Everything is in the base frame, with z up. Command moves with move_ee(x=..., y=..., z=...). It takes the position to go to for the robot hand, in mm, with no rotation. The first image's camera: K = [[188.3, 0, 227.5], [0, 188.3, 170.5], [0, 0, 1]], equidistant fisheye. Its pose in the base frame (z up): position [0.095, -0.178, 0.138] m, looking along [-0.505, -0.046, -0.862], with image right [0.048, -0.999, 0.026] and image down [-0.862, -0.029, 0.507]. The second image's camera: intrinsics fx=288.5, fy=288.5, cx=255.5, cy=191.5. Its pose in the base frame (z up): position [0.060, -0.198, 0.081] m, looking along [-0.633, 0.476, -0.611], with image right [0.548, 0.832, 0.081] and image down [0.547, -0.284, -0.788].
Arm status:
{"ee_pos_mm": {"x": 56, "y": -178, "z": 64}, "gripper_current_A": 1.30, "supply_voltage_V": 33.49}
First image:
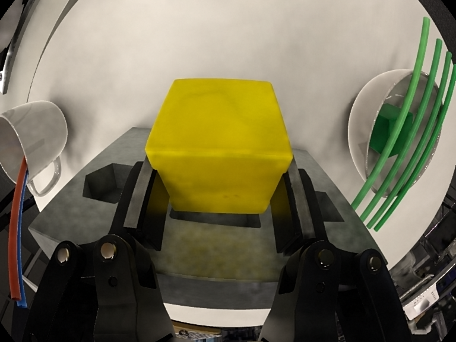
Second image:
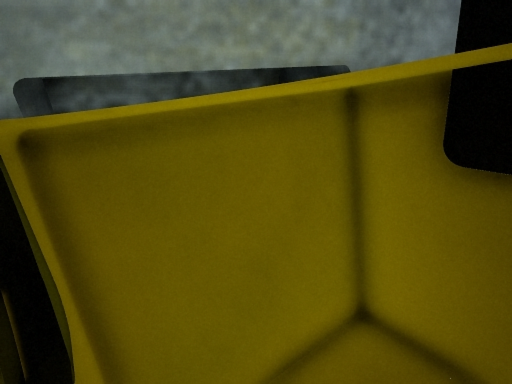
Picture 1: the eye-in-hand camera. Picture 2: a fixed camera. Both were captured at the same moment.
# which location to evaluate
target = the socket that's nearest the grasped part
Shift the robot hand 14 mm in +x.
move_ee(x=70, y=-178, z=64)
